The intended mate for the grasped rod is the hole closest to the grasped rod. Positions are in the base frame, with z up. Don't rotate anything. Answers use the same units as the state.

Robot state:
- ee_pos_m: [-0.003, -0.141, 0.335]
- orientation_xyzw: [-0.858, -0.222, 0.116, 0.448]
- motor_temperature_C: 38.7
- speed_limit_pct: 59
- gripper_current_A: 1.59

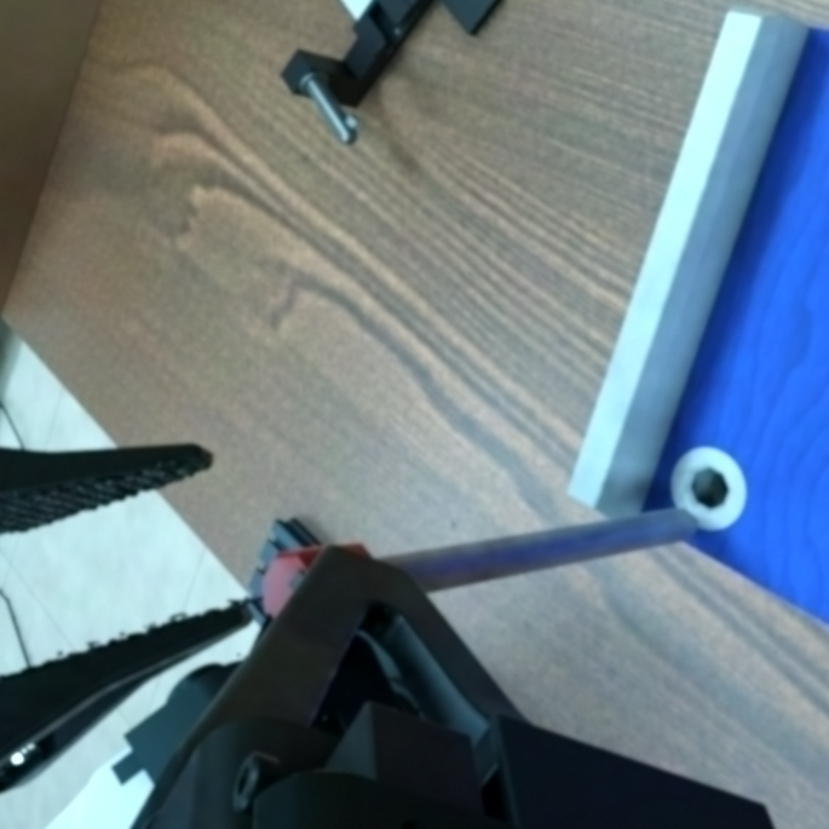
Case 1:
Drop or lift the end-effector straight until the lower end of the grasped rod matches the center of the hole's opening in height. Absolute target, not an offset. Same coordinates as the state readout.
[-0.003, -0.141, 0.334]
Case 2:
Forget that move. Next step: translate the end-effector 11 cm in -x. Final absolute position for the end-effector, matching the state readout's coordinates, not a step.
[-0.113, -0.141, 0.335]
